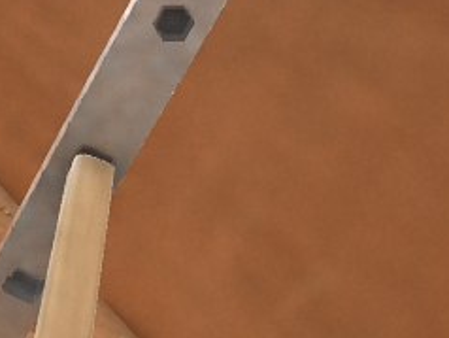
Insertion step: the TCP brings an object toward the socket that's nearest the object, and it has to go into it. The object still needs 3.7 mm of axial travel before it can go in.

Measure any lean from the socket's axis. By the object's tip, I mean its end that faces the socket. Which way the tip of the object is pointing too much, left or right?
It points too much to the right.
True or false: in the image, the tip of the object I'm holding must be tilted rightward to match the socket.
False
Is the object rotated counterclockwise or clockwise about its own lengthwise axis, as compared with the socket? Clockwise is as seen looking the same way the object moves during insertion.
counterclockwise
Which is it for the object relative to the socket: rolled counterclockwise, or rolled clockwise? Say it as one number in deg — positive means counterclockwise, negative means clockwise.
+6
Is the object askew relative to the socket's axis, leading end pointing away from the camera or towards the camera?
towards
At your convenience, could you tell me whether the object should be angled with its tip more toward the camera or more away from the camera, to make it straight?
Away
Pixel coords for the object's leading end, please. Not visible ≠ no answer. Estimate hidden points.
(91, 170)
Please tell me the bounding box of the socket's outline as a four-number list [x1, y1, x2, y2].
[63, 141, 119, 192]
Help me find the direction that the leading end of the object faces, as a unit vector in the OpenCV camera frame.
[0.07, -0.53, 0.85]
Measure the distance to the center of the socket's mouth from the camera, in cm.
30.1 cm
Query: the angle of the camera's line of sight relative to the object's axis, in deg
36 deg
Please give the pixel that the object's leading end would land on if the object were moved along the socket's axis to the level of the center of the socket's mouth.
(91, 166)
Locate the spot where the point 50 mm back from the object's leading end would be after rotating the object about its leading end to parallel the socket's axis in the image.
(84, 221)
